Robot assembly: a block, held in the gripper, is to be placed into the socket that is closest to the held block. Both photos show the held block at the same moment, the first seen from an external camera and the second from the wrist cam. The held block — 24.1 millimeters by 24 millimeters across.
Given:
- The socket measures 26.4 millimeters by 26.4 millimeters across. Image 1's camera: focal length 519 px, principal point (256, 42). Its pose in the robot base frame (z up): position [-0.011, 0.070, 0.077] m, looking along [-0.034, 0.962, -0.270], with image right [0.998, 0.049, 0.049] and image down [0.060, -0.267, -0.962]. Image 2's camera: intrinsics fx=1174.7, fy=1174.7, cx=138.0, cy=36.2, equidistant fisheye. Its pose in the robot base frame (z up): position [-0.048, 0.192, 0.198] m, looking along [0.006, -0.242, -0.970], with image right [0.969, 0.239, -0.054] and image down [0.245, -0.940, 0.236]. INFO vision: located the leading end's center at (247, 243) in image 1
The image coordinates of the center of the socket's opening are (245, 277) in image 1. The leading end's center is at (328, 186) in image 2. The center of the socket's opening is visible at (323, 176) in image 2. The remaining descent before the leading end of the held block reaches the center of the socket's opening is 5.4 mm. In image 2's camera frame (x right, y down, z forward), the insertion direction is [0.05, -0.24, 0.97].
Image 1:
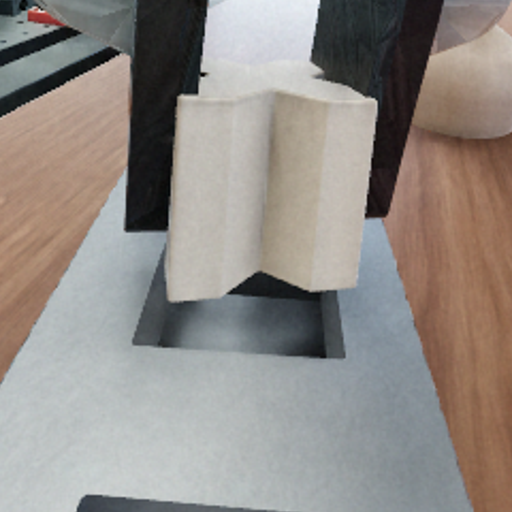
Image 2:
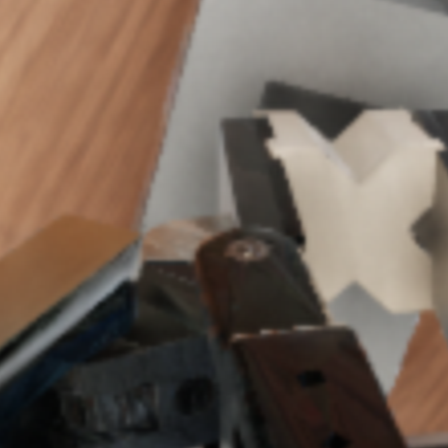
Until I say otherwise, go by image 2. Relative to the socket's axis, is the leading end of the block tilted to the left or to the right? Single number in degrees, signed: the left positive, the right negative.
+5

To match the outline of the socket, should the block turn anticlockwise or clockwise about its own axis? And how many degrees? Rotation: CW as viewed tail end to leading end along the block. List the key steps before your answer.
Across its leading end, its midline runs from (250, 187) to (403, 184)
Matched to the socket, that would run from (253, 168) to (400, 202)
So it's rolled about 15° anticlockwise
Final answer: 15 degrees clockwise

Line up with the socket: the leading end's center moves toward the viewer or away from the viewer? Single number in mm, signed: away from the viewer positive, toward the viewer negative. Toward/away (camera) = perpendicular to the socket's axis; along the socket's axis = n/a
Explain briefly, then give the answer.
Image 2: leading end at (328, 186), socket at (323, 176)
Image 1: leading end at (247, 243), socket at (245, 277)
Let g be the gap along the axis, d the offset away from image 2's camera, and s the offset to the right in image 2
s ≈ 0.3 mm
In image 2 it looks 1.6 mm out along the axis: 0.36 g + 0.93 d = 1.6
In image 1 it looks 4.4 mm out along the axis: 0.77 g - 0.56 d + 0.31 s = 4.4
Solving: g = 5.3 mm, d = -0.3 mm
Final answer: +0.3

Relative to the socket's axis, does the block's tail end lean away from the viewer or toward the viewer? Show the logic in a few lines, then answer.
Leading end at (328, 186)
20 mm back along its center line: (350, 223)
If it were straight, that would be at (342, 237)
The difference has a component of 11.4 px toward the viewer
At about 6.58 px/mm, that's 11.4 / 6.58 = 1.7 mm
Its tail end leans asin(1.7 / 20) = 5° that way, so its leading end points away from the viewer
Final answer: Toward
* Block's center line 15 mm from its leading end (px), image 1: (255, 144)
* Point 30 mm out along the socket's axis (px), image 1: (255, 84)
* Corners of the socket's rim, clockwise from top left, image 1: (173, 217), (328, 228), (346, 362), (130, 344)
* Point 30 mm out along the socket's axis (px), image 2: (344, 253)
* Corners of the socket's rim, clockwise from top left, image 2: (265, 78), (426, 119), (376, 267), (221, 231)
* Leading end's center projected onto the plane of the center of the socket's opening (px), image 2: (324, 173)
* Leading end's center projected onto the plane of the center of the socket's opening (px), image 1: (246, 275)

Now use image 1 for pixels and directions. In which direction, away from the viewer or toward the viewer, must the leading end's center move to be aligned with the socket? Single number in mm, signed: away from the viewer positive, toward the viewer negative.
-0.4
